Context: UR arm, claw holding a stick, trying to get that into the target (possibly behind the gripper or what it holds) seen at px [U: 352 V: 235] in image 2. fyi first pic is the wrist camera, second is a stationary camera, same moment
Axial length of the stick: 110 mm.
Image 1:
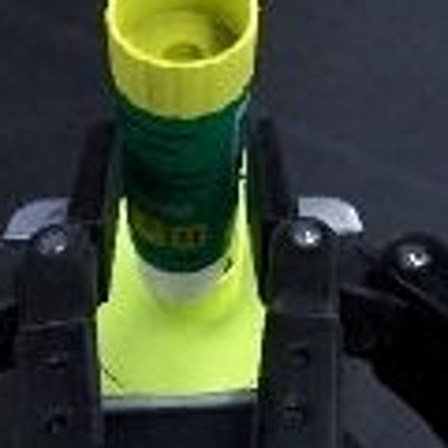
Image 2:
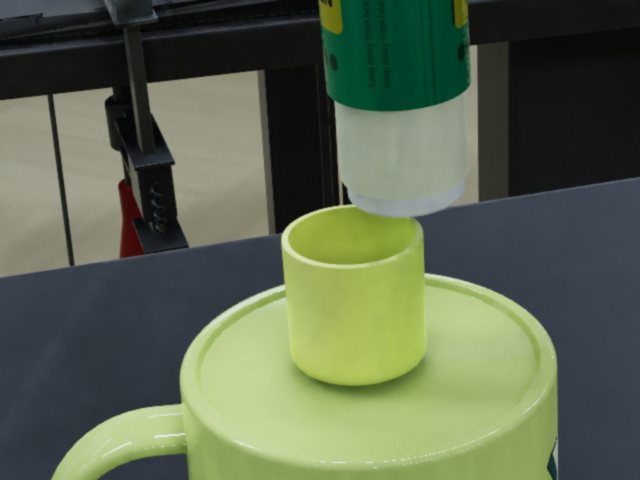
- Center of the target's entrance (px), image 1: (196, 241)
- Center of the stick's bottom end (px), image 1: (182, 263)
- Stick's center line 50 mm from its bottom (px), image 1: (182, 172)
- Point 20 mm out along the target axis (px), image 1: (196, 210)
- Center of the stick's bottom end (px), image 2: (406, 193)
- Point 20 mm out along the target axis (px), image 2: (347, 150)
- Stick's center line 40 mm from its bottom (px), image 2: (393, 14)
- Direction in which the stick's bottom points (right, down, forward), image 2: [0.09, 0.89, 0.45]
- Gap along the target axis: 9.4 mm
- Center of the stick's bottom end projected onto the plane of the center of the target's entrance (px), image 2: (407, 232)
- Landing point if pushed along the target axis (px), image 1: (182, 276)
